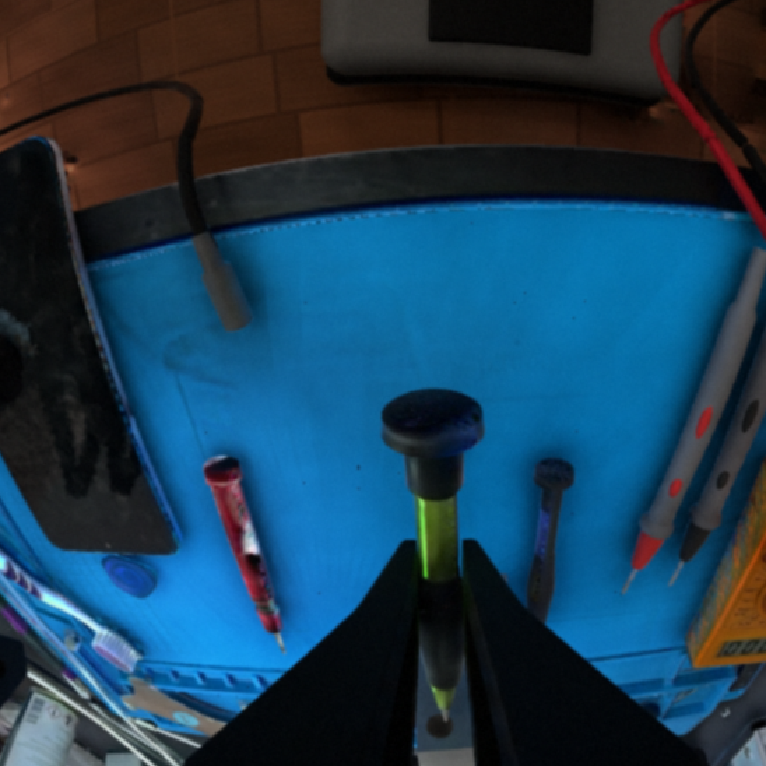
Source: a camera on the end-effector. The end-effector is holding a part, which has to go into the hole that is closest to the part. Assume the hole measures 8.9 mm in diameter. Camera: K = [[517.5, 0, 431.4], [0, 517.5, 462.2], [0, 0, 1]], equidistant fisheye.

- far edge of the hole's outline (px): [439, 714]
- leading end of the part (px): [445, 720]
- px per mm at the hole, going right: 3.1
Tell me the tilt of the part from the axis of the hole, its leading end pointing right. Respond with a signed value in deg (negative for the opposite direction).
-0.2
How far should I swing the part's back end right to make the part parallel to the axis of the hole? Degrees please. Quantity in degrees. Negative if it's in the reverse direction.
-0.2
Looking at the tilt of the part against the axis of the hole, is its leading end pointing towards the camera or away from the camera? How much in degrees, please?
towards, 0.9°
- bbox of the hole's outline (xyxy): [426, 713, 453, 738]
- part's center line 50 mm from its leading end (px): [441, 628]
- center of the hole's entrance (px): [439, 726]
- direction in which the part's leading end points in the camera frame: [0.04, 0.82, 0.57]
